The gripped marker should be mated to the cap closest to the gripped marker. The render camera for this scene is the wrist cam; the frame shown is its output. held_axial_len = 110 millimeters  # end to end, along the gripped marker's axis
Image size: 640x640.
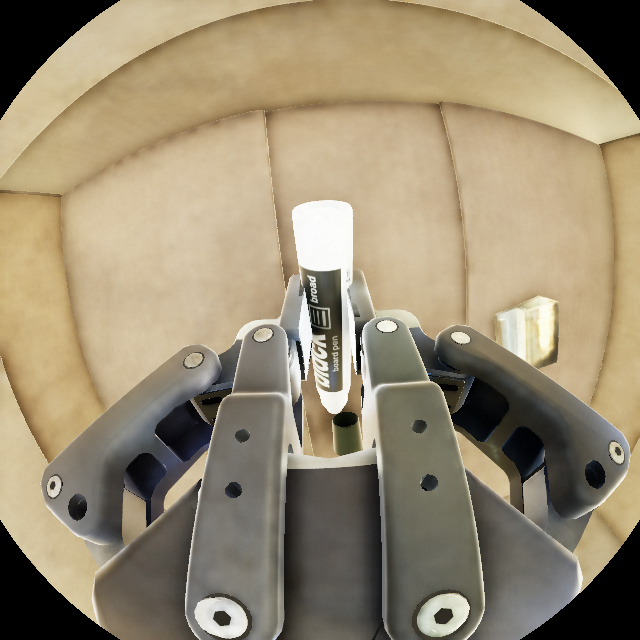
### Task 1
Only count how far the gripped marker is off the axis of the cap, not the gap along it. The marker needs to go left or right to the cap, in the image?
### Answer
Right
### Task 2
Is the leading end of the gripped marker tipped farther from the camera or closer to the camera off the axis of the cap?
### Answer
Farther
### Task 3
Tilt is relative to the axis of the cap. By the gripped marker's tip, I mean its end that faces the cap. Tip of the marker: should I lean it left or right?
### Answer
Right.
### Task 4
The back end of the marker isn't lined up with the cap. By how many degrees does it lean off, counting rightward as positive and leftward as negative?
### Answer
+3°
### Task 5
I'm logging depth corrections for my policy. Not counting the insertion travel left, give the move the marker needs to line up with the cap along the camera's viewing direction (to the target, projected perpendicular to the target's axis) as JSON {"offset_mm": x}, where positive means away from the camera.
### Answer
{"offset_mm": -3.4}
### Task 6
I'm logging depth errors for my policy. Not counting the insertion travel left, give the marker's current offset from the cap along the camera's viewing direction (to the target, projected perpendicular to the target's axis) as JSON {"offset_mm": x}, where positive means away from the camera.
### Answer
{"offset_mm": 3.4}
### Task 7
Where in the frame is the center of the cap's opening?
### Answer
(345,419)
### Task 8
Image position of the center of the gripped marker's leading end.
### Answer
(334,408)
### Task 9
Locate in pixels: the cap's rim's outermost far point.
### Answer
(344,412)
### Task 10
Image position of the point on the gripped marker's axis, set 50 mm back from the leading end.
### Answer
(331,347)
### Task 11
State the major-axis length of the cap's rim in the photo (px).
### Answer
25 px
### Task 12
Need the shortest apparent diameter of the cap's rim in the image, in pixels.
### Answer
15 px
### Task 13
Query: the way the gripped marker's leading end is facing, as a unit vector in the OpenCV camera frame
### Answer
[0.07, 0.77, 0.63]
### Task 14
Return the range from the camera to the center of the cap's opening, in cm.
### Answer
15.3 cm
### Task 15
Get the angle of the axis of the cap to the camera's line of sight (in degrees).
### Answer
53°
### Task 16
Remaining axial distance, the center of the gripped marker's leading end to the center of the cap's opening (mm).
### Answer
6.7 mm
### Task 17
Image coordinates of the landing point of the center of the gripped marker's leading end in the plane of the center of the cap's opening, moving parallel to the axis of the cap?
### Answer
(335,417)
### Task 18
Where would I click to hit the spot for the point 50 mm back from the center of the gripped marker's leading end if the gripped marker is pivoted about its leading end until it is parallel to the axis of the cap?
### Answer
(323,325)
